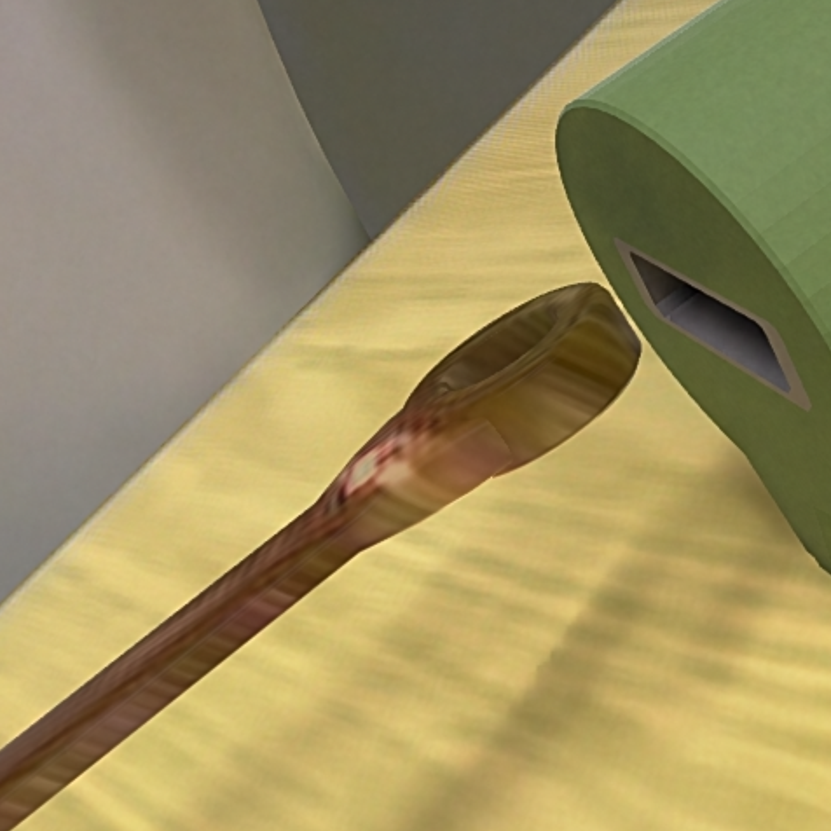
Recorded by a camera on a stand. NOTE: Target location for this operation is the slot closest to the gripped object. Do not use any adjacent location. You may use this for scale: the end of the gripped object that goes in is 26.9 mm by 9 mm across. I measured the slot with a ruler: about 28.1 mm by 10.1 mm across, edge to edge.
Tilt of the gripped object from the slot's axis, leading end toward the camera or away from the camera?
Away
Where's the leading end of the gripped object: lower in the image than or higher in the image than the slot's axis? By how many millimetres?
Higher, 7.0 mm
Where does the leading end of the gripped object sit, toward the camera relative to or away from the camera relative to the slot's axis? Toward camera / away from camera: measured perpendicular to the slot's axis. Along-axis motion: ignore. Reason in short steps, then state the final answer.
Leading end at (612, 309), slot at (705, 318)
Gap along the axis ≈ 6.8 mm
Pushed straight in, it lands at (658, 275)
Its miss has a component of 12.2 px away from the camera
Scale that way ≈ 2.52 px/mm
Offset = 12.2 / 2.52 = 4.8 mm
Final answer: Away
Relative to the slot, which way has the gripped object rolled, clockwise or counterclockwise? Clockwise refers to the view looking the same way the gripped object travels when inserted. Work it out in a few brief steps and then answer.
Across its leading end, its midline runs from (591, 277) to (632, 341)
Matched to the slot, that would run from (596, 278) to (627, 339)
So it's rolled about 15° counterclockwise
Final answer: Counterclockwise
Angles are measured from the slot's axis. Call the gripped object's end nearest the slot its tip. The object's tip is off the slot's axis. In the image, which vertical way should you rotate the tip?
Down
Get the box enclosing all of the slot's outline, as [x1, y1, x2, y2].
[626, 248, 795, 398]
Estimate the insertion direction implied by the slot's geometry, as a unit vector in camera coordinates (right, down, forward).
[0.79, -0.58, 0.19]
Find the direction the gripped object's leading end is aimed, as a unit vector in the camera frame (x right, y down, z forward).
[0.75, -0.59, 0.29]
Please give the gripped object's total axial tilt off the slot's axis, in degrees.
6°
